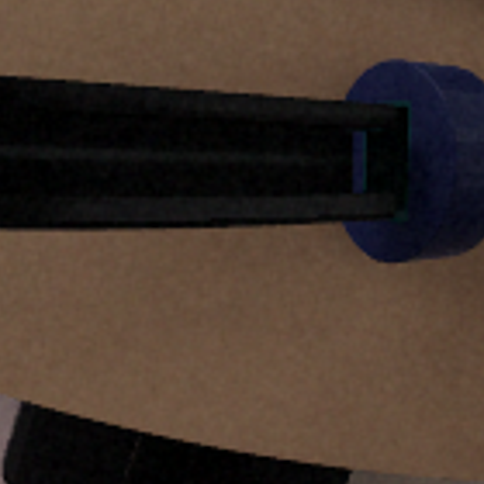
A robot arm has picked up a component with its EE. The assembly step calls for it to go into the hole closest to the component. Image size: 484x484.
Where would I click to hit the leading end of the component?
[372, 162]

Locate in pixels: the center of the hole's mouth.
[385, 161]

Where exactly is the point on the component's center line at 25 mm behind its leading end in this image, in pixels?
[315, 162]

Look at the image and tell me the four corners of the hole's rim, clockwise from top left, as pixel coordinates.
[366, 108], [408, 105], [405, 218], [363, 212]

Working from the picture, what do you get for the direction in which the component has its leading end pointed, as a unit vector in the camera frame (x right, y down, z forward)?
[0.91, 0.06, 0.42]

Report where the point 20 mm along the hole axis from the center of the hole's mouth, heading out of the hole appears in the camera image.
[341, 161]

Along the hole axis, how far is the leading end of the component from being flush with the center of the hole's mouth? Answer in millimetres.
11.9 mm

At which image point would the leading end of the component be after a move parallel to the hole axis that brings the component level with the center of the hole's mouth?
[398, 162]

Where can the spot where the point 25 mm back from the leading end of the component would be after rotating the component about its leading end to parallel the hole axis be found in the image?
[312, 162]

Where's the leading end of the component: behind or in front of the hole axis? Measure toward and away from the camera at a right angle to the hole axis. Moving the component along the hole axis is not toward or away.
in front

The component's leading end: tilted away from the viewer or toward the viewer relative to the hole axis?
away

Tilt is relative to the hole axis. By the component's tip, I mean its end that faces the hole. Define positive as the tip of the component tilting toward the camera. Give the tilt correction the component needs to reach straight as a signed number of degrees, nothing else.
4

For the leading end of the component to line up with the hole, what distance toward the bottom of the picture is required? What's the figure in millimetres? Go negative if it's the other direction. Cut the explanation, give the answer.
-0.5
